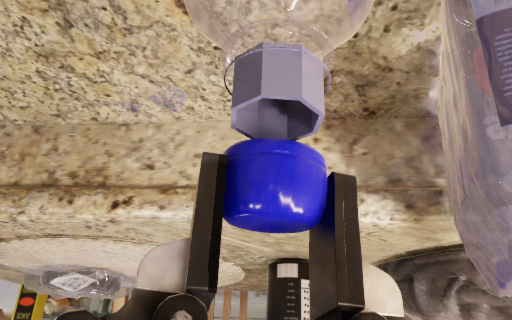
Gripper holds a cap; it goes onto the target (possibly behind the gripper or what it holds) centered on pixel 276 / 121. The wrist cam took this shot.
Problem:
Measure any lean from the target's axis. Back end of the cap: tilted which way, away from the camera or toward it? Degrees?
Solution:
Away from the camera, 4.0°
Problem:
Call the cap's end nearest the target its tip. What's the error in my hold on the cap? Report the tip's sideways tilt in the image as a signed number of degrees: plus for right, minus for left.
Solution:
2.2°
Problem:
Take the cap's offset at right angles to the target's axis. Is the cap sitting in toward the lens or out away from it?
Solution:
out
